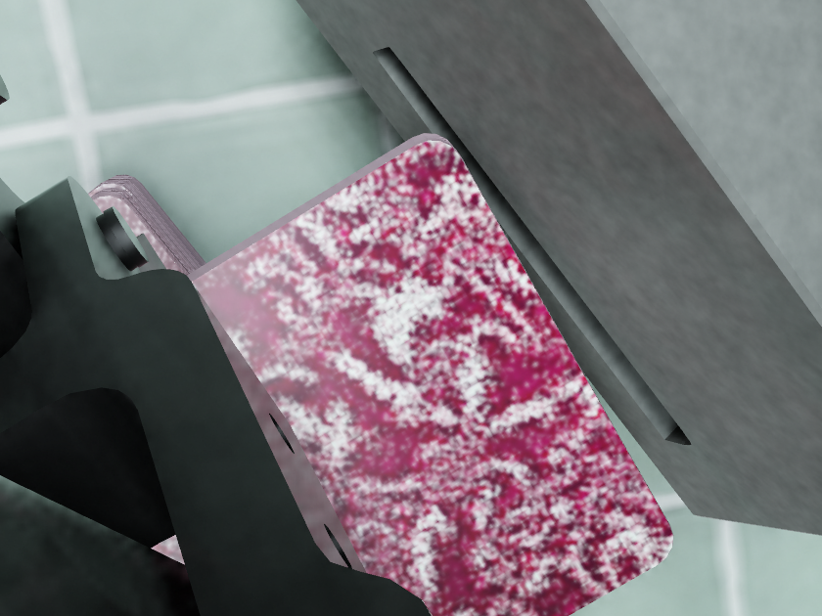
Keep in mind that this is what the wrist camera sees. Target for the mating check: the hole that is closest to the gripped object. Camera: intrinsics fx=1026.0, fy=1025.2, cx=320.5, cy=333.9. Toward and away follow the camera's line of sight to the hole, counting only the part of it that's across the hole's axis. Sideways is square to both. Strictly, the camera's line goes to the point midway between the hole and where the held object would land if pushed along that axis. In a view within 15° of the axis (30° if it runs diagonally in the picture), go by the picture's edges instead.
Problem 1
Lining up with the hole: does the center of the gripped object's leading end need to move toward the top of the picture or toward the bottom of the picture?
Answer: Up

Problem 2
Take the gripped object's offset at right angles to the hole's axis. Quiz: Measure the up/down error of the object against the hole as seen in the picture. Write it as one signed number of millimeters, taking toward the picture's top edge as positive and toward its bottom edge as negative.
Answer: -9.9 mm

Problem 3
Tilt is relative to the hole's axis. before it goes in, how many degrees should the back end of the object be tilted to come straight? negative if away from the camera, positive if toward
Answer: +14°

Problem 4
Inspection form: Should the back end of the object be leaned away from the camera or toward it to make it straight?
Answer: The back end should be leaned 14° toward the camera.
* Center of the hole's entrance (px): (534, 253)
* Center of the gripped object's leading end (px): (566, 340)
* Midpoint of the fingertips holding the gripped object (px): (227, 526)
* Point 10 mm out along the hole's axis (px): (476, 306)
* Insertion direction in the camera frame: [0.72, -0.64, 0.27]
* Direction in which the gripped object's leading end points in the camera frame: [0.85, -0.52, 0.00]
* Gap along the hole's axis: 4.9 mm
